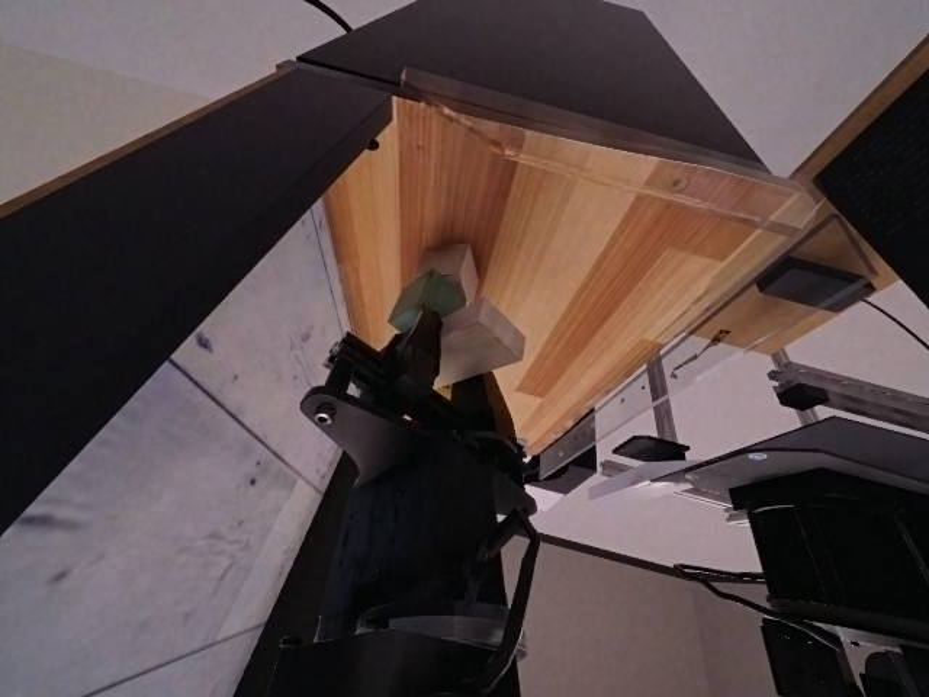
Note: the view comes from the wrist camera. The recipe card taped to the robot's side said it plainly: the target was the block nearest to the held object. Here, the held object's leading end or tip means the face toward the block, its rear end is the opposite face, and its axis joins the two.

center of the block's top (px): [421, 329]
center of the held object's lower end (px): [439, 347]
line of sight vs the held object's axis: 55 degrees
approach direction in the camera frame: [0.21, -0.78, 0.58]
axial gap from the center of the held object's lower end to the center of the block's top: 10.9 mm
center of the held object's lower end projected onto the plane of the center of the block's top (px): [444, 331]

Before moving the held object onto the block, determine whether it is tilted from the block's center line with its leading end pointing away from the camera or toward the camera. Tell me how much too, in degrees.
0 degrees

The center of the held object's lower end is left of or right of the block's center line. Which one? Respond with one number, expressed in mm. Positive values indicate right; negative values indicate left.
+12.5

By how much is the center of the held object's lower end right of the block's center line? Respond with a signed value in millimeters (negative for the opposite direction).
+12.5

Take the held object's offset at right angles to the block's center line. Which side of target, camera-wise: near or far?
Near.

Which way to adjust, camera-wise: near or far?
Far.

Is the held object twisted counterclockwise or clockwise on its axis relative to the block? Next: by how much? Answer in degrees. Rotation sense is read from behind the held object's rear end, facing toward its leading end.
counterclockwise, 1 degree
